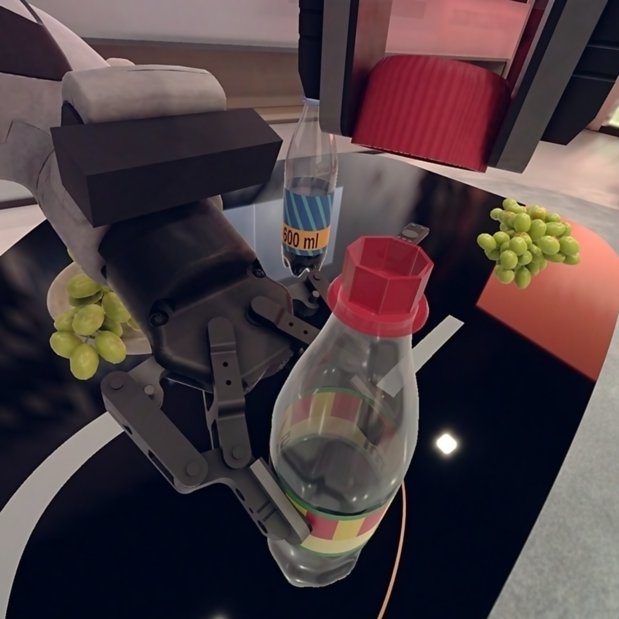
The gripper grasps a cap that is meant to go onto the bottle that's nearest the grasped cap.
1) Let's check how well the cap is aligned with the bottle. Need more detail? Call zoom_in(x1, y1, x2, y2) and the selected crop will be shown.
zoom_in(210, 20, 570, 380)
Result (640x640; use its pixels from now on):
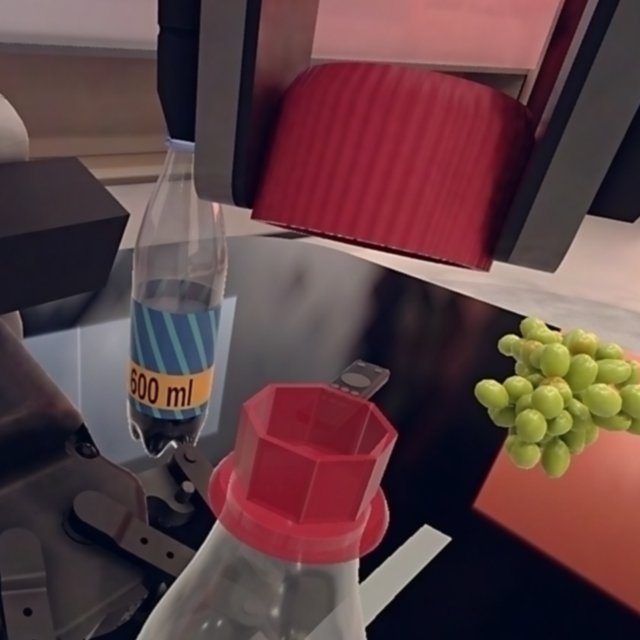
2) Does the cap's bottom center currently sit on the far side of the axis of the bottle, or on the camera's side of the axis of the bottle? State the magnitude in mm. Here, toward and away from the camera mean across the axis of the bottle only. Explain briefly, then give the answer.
Bottom at x=365, y=245, bottle at x=319, y=418
Gap along the axis ≈ 28.2 mm
Pushed straight on, it lands at x=316, y=432
Its miss has a component of 14.8 px towards the camera
Scale that way ≈ 3.16 px/mm
Offset = 14.8 / 3.16 = 4.7 mm
Final answer: 4.7 mm to the camera's side
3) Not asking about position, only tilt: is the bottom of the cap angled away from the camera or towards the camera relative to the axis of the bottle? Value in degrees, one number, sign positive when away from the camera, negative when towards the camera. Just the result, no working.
-16
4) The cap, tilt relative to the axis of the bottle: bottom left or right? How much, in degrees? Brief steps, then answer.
Bottom at x=365, y=245
10 mm back along its center line: x=392, y=157
If it were straight, that would be at x=389, y=157
The difference has a component of 3.4 px right
At about 8.55 px/mm, that's 3.4 / 8.55 = 0.4 mm
Its top leans asin(0.4 / 10) = 2° that way, so its bottom points left
Final answer: 2 deg left
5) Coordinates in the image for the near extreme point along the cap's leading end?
x=368, y=241
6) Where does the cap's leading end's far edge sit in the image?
x=363, y=248
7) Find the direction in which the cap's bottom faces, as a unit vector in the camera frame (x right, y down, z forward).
[-0.20, 0.89, 0.41]
